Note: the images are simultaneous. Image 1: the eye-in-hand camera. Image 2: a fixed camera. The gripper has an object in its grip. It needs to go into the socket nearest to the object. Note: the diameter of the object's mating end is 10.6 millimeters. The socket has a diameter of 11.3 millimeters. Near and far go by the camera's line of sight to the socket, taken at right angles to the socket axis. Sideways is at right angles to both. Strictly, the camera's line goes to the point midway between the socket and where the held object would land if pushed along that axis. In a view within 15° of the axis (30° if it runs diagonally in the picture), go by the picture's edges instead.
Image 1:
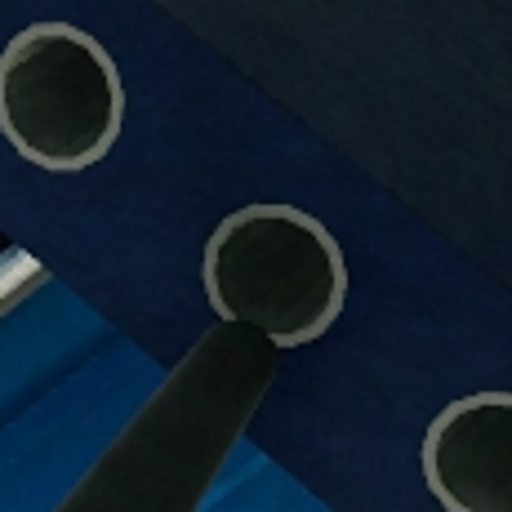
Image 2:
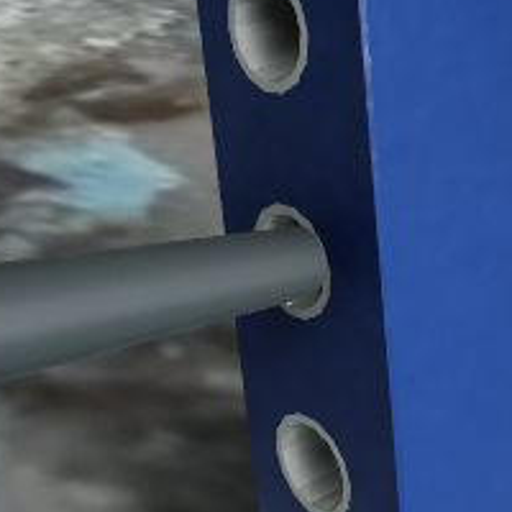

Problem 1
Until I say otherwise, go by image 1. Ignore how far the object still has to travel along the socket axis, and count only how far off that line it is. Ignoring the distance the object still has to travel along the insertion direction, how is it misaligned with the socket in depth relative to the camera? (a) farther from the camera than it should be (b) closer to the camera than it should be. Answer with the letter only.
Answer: a

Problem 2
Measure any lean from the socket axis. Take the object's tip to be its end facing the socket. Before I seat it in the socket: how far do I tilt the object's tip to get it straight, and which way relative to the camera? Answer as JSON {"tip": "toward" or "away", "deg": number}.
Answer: {"tip": "toward", "deg": 3}

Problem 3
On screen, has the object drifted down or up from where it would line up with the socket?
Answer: Down

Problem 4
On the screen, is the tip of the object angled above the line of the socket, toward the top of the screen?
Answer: Yes

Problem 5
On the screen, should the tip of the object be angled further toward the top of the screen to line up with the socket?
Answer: No

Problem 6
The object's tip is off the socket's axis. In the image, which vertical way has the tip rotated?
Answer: Up
